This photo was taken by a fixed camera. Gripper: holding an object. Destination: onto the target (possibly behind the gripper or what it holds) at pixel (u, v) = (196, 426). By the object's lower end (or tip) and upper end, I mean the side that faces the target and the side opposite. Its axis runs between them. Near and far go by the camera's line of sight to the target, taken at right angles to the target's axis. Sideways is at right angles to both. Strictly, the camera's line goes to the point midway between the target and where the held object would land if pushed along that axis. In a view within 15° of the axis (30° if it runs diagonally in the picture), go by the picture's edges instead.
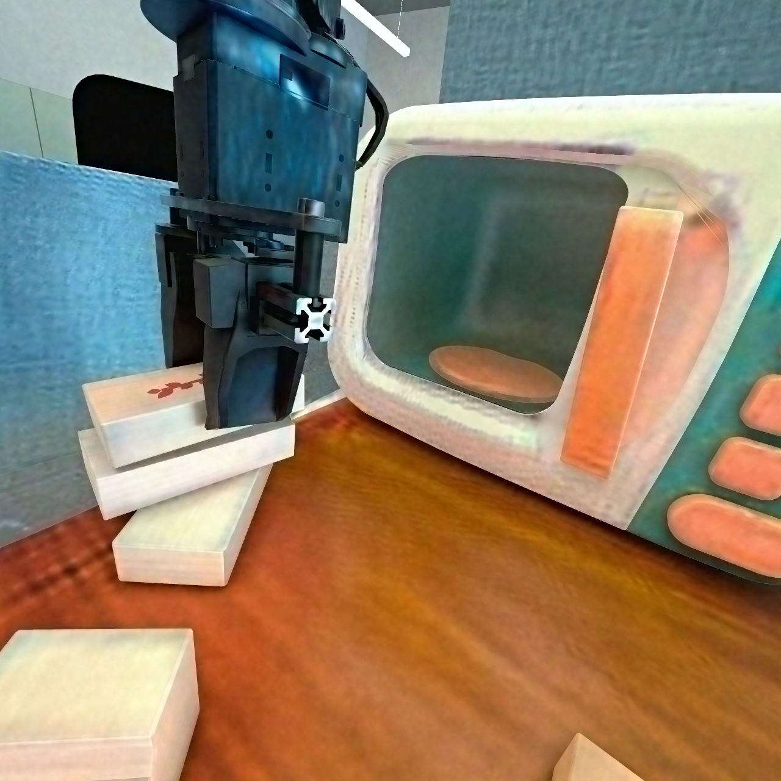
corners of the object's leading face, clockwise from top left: (92,423), (268,381), (305,409), (112,470)
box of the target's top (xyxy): [75, 393, 296, 479]
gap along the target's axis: 3.2 mm
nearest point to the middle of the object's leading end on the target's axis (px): (195,418)
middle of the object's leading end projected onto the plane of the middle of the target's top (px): (208,424)

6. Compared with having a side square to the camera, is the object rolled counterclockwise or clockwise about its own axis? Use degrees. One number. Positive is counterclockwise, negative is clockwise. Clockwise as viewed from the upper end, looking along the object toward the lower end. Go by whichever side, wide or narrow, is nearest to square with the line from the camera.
16

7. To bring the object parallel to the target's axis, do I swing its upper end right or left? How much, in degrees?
4° right

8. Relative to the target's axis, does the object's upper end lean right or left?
left

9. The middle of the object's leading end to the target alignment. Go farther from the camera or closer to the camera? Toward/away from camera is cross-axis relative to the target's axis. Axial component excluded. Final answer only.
closer
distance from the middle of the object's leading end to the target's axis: 3.9 mm
